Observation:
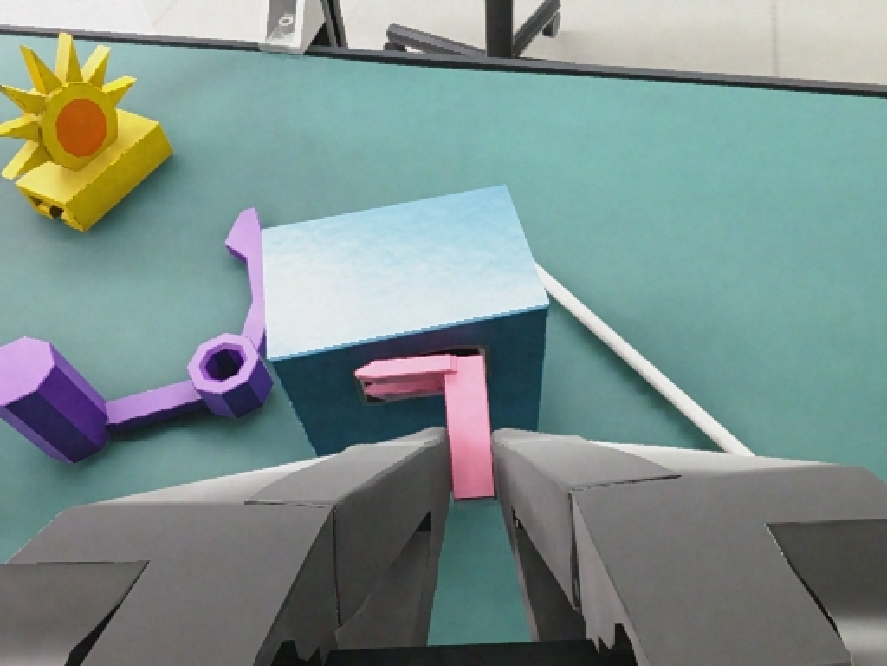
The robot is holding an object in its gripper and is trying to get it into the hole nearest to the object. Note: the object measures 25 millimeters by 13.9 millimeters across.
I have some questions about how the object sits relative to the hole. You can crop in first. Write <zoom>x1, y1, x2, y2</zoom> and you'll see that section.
<zoom>310, 220, 570, 480</zoom>
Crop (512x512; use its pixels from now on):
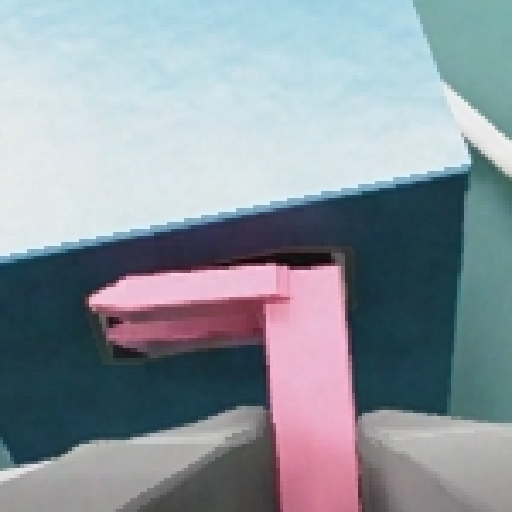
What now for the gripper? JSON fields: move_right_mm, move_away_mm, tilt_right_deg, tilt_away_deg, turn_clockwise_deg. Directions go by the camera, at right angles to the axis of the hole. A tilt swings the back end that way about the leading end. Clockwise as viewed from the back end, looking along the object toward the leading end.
{"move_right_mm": 0.2, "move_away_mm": 8.5, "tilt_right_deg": 8, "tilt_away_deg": -12, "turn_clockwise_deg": 2}
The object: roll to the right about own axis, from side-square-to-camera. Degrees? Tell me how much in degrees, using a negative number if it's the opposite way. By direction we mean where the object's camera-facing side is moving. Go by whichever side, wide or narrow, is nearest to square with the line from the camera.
-5
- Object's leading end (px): (220, 294)
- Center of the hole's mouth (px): (224, 305)
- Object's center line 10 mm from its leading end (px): (225, 388)
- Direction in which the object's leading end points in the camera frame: [-0.06, -0.91, 0.41]
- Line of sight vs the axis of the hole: 57 deg
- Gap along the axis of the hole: 0.0041 m
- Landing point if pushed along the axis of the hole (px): (213, 262)
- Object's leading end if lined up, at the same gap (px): (231, 336)
